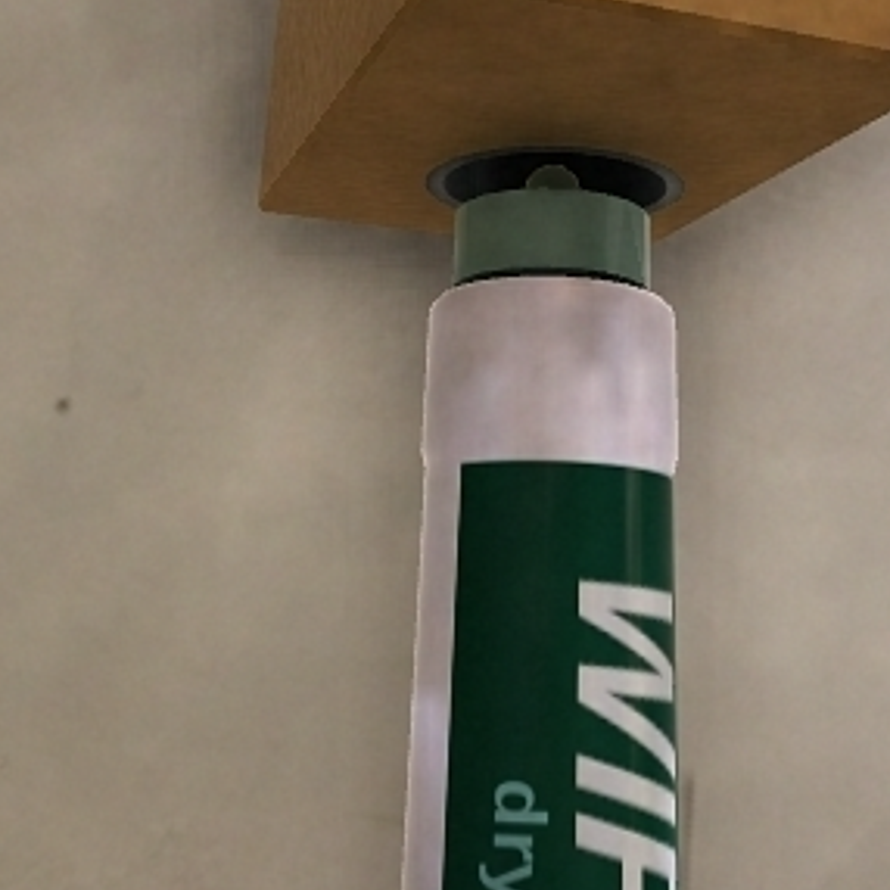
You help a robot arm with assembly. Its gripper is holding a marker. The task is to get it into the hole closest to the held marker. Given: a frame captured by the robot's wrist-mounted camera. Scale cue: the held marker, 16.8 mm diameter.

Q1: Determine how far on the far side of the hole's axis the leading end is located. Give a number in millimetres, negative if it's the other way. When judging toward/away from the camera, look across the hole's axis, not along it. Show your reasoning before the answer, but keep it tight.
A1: Leading end at x=552, y=166, hole at x=554, y=188
Gap along the axis ≈ 1.3 mm
Pushed straight in, it lands at x=553, y=149
Its miss has a component of 39.0 px nearer to the camera
Scale that way ≈ 4.17 px/mm
Offset = 39.0 / 4.17 = 9.4 mm
Final answer: -9.4
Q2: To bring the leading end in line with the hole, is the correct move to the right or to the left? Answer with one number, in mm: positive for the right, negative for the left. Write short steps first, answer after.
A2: Leading end at x=552, y=166, hole at x=554, y=188
Gap along the axis ≈ 1.3 mm
Pushed straight in, it lands at x=553, y=149
Its miss has a component of 2.4 px to the left
Scale that way ≈ 13.41 px/mm
Offset = 2.4 / 13.41 = 0.2 mm
Final answer: +0.2
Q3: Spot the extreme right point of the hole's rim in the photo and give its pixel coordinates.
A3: x=666, y=190
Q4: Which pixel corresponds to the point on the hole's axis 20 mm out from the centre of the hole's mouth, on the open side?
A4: x=549, y=455
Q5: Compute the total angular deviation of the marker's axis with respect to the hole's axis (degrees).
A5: 1°
